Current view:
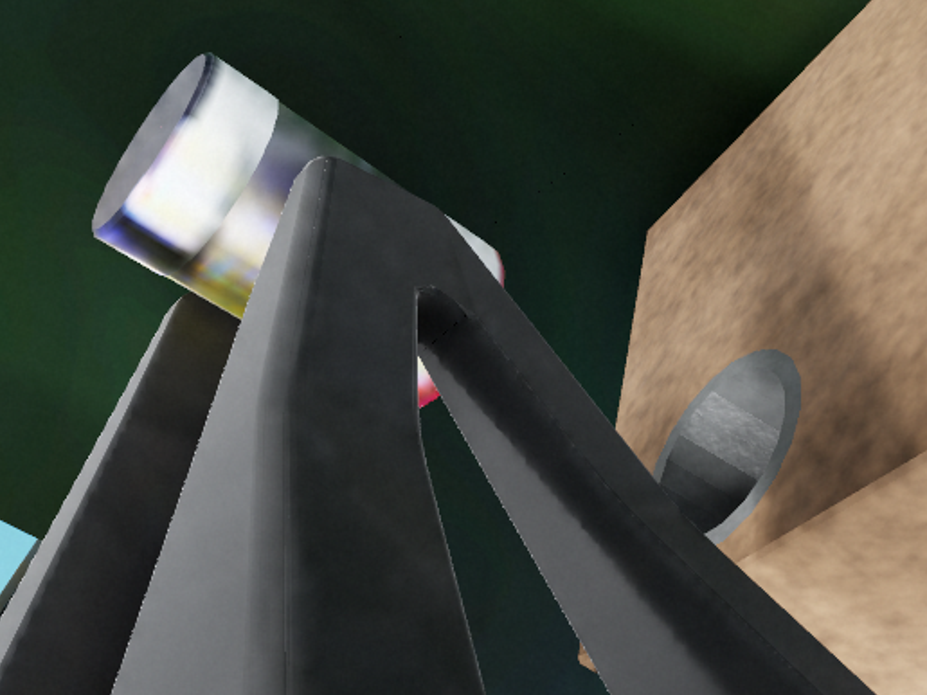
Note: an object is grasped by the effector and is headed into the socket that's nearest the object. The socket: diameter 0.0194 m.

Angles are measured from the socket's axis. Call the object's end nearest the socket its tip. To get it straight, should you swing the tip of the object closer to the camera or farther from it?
closer
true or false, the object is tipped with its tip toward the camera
false
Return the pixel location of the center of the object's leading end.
(441, 327)
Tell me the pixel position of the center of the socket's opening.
(717, 451)
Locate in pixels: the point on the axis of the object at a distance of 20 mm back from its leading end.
(277, 223)
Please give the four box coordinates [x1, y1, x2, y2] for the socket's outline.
[657, 368, 784, 539]
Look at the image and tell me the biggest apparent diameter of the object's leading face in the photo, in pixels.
189
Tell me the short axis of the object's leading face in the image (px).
89
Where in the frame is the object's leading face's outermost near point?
(482, 354)
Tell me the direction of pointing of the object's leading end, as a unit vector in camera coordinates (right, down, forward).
[0.78, 0.50, 0.37]
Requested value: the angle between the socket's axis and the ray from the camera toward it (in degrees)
64
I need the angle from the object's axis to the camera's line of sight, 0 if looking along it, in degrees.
62
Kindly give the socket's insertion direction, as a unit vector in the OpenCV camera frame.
[0.86, 0.51, 0.06]
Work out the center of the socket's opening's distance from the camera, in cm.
10.9 cm
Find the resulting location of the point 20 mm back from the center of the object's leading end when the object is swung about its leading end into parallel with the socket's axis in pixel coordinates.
(266, 224)
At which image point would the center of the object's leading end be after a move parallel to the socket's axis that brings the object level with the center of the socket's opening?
(702, 480)
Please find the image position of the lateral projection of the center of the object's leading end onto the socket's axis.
(457, 298)
